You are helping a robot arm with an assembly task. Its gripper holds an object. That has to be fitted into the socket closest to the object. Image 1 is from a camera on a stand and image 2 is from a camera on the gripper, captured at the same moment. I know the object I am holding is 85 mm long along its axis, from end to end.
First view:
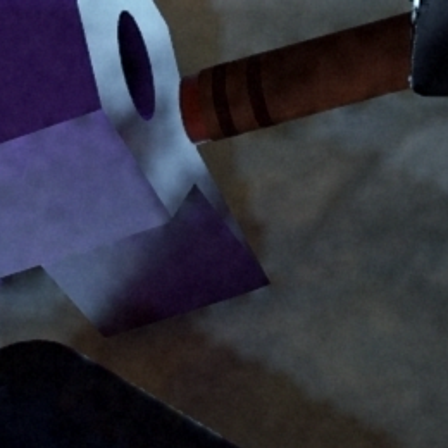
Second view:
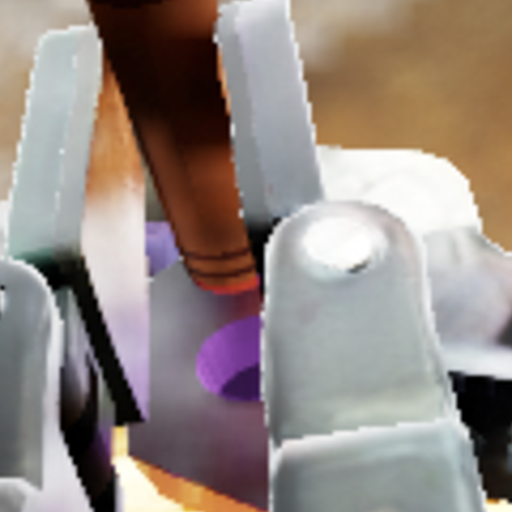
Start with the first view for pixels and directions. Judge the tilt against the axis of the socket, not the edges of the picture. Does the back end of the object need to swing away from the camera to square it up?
No
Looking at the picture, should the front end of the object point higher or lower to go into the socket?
lower
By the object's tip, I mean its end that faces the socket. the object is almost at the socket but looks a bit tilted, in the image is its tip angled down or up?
its tip is angled up.
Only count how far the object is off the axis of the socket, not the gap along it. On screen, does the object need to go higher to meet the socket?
Yes
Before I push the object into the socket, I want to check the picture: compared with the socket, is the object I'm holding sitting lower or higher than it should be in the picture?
lower
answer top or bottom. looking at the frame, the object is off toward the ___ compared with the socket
bottom
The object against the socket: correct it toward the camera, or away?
toward the camera
